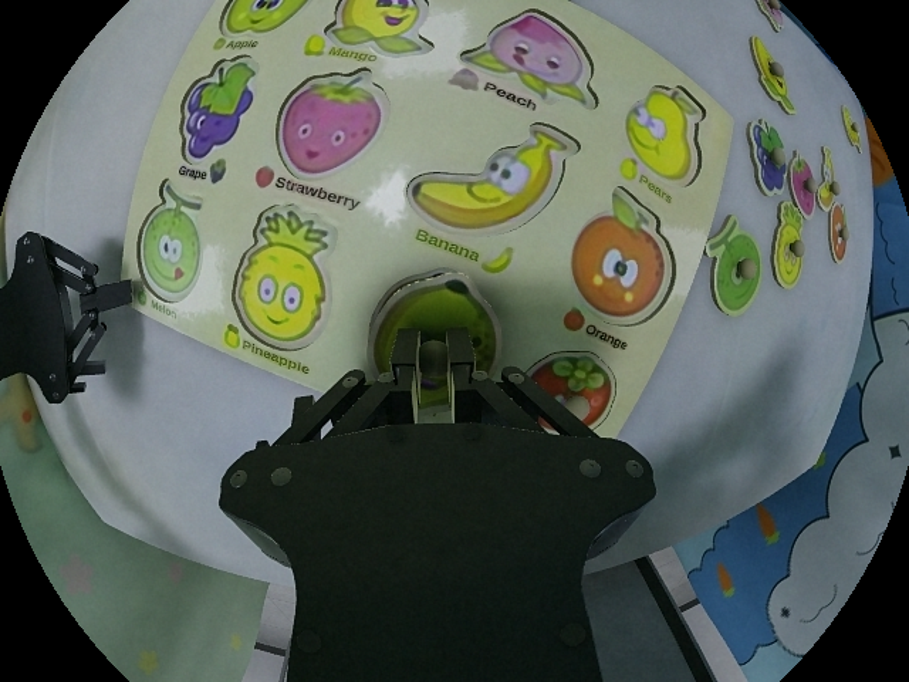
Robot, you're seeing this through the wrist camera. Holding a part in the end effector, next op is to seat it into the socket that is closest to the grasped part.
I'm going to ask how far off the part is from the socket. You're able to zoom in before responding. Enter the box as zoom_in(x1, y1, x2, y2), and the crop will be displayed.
zoom_in(270, 200, 550, 480)
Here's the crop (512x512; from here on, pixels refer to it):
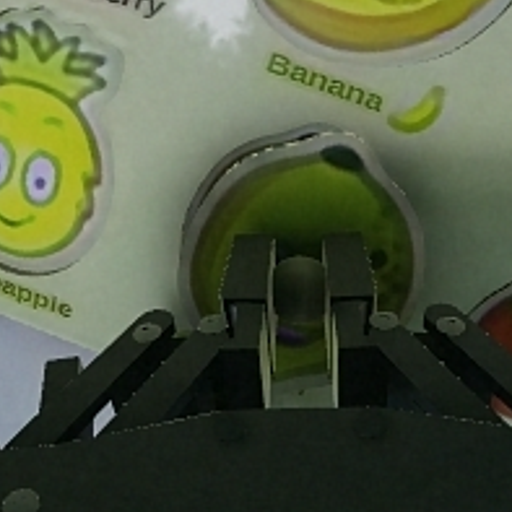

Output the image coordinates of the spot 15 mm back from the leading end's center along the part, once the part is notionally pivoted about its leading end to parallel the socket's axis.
(301, 296)

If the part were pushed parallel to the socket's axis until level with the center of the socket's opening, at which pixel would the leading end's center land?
(301, 246)

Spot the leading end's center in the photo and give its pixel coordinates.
(301, 269)

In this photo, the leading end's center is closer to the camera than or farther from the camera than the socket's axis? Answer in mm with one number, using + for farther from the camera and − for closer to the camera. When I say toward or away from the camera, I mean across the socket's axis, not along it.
-0.7

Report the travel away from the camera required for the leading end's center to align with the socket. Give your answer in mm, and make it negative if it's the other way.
0.7

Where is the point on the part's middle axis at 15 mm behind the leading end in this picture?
(301, 298)

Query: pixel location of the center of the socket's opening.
(288, 249)

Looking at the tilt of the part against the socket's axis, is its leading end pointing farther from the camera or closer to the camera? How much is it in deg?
Closer, 1°

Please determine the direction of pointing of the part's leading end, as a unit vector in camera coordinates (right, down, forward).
[-0.06, -0.33, 0.94]

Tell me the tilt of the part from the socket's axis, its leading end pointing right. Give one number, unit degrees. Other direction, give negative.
0
